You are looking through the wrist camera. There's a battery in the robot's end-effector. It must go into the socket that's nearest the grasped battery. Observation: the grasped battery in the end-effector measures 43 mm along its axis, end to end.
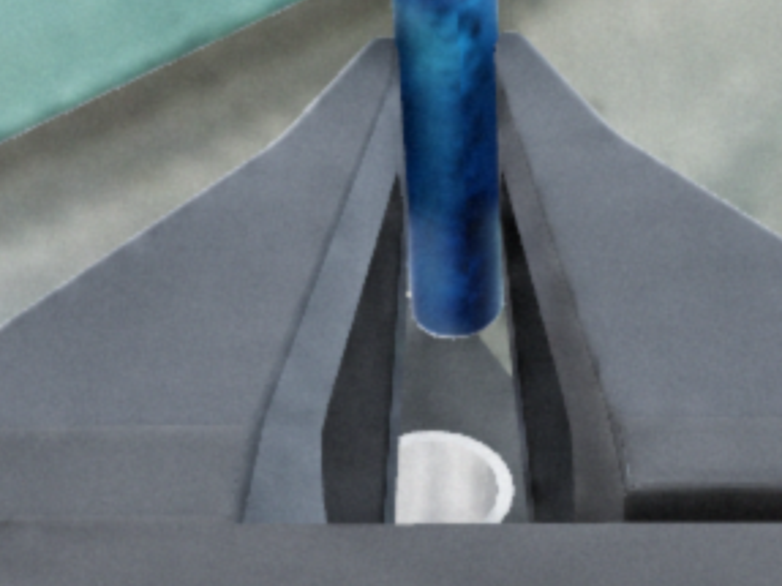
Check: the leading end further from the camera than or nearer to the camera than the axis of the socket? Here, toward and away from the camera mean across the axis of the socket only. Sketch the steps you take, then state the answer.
Leading end at (458, 310), socket at (429, 488)
Gap along the axis ≈ 22.6 mm
Pushed straight in, it lands at (456, 473)
Its miss has a component of 16.3 px further from the camera
Scale that way ≈ 6.33 px/mm
Offset = 16.3 / 6.33 = 2.6 mm
=> Further
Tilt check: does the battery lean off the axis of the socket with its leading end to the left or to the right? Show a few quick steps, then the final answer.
Leading end at (458, 310)
30 mm back along its center line: (445, 77)
If it were straight, that would be at (461, 64)
The difference has a component of 15.6 px to the left
At about 9.83 px/mm, that's 15.6 / 9.83 = 1.6 mm
Its tail end leans asin(1.6 / 30) = 3° that way, so its leading end points to the right
=> Right
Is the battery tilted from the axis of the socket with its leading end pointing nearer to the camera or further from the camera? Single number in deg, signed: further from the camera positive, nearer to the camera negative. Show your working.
If it were straight, the battery would be seen about 54° from end-on
It's seen about 49° from end-on
Its tail end leans 54 - 49 = 5° nearer to the camera, so its leading end points further from the camera
=> 5
